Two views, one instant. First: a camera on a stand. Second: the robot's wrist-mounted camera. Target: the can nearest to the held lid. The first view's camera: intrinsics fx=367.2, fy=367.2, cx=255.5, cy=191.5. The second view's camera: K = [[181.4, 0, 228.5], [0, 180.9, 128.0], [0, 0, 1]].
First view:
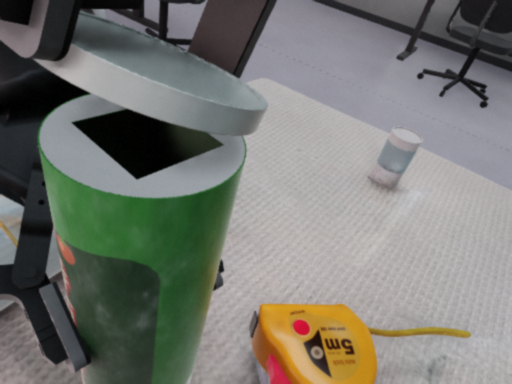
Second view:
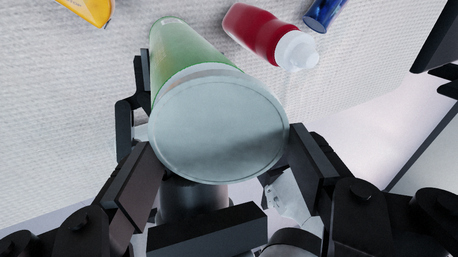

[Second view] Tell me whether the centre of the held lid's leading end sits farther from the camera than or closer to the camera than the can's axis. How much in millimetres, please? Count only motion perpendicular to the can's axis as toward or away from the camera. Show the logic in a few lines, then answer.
The second view: leading end at [219, 133], can at [209, 116]
The first view: leading end at [153, 81], can at [150, 133]
Let g be the gap along the axis, d the offset away from the second view's camera, and s the offset to the right in the second view
s ≈ 0.9 mm
In the second view it looks 10.4 mm out along the axis: 0.59 g + 0.81 d - 0.01 s = 10.4
In the first view it looks 15.4 mm out along the axis: 0.85 g + 0.29 d - 0.44 s = 15.4
Solving: g = 18.9 mm, d = -0.9 mm
Final answer: 0.9 mm closer
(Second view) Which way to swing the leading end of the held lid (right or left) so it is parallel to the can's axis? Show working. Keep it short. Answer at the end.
Leading end at [219, 133]
10 mm back along its center line: [219, 145]
If it were straight, that would be at [226, 145]
The difference has a component of 6.1 px left
At about 2.04 px/mm, that's 6.1 / 2.04 = 3.0 mm
Its rear end leans asin(3.0 / 10) = 17° that way, so its leading end points right
Final answer: Left
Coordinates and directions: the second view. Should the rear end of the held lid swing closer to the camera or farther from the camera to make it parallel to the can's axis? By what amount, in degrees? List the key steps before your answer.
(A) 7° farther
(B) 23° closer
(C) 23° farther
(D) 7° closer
Leading end at [219, 133]
10 mm back along its center line: [219, 145]
If it were straight, that would be at [226, 145]
The difference has a component of 1.7 px closer to the camera
At about 1.41 px/mm, that's 1.7 / 1.41 = 1.2 mm
Its rear end leans asin(1.2 / 10) = 7° that way, so its leading end points farther from the camera
Final answer: A
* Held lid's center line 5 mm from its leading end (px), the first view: [158, 65]
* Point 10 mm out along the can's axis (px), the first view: [151, 106]
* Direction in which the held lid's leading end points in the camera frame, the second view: [-0.03, -0.61, 0.80]
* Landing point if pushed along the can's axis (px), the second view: [210, 114]
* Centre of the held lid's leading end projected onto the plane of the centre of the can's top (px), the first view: [151, 135]
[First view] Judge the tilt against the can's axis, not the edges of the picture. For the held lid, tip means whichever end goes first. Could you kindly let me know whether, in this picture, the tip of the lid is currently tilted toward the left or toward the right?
The tip is tilted toward the left.
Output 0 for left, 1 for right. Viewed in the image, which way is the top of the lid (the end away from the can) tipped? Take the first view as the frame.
1
